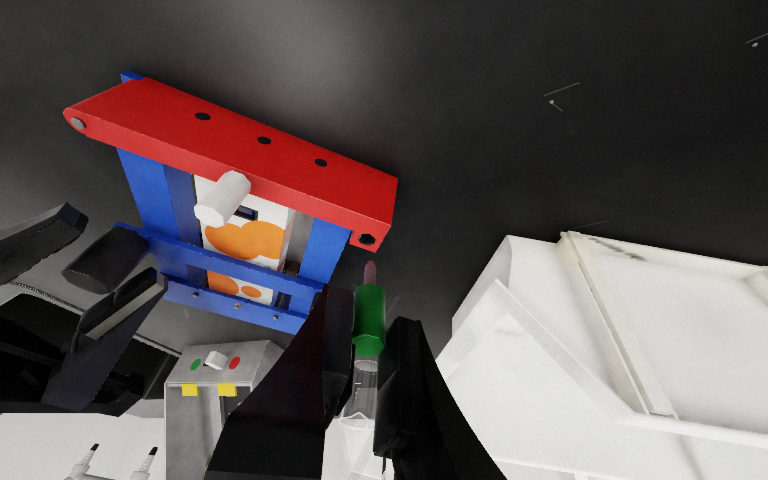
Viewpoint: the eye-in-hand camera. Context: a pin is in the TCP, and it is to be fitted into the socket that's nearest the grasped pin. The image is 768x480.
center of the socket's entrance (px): [366, 239]
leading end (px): [370, 262]
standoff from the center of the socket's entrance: 8.4 mm
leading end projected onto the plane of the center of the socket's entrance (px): [373, 250]
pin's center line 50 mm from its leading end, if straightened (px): [353, 353]
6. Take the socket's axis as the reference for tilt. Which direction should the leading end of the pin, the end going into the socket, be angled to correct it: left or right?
right
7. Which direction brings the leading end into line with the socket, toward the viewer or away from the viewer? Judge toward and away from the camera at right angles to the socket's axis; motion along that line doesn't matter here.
toward
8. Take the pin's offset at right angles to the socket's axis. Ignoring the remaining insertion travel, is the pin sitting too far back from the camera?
Yes.
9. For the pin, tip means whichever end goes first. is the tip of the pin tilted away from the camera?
yes
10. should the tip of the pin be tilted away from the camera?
no
